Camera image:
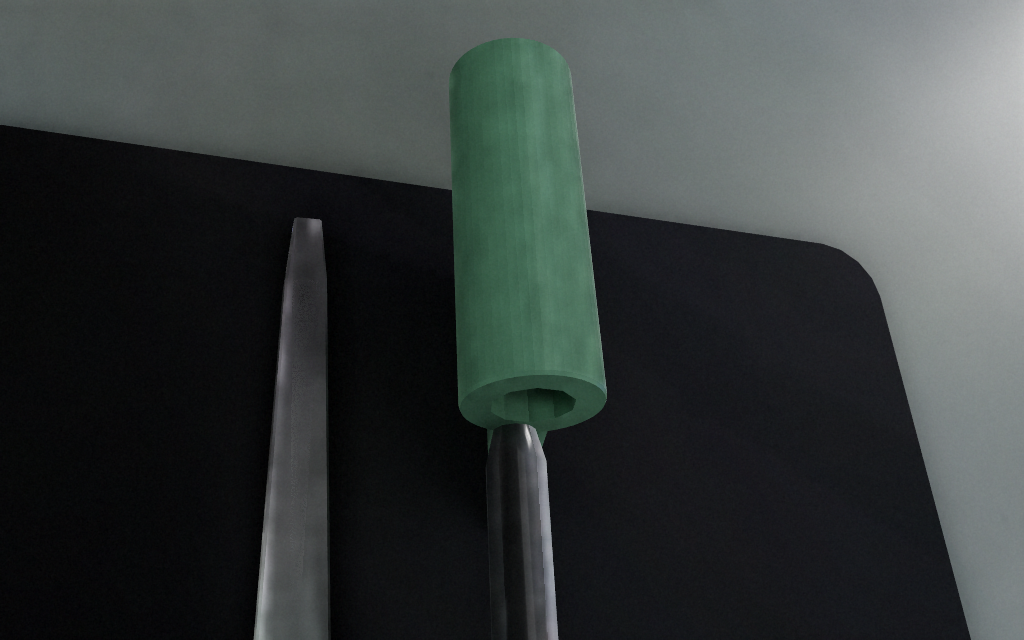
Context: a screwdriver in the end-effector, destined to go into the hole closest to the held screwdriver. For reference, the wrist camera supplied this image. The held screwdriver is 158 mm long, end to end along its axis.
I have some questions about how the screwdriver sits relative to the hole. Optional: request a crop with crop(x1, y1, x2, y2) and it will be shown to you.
crop(360, 330, 650, 620)
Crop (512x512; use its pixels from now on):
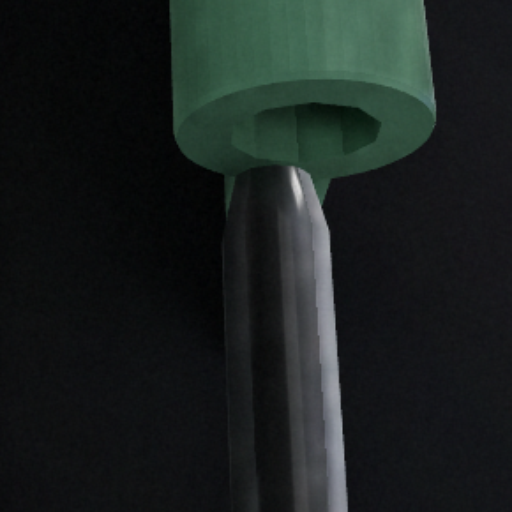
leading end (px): (272, 179)
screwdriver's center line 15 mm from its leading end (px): (281, 371)
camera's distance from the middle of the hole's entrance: 12.7 cm
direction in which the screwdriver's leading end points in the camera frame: [-0.05, -0.88, 0.47]
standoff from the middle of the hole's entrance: 2.8 mm
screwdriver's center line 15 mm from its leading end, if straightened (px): (283, 371)
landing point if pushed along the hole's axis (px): (270, 145)
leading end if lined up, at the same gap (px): (308, 167)
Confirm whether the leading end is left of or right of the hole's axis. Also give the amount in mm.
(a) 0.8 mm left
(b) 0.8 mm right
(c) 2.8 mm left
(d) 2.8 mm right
c
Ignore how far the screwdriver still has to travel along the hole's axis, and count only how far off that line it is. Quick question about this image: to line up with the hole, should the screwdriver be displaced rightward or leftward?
It should be displaced rightward.
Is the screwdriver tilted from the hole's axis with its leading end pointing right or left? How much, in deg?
0 degrees
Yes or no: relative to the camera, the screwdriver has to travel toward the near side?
Yes
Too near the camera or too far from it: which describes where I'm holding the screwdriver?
Too far from it.
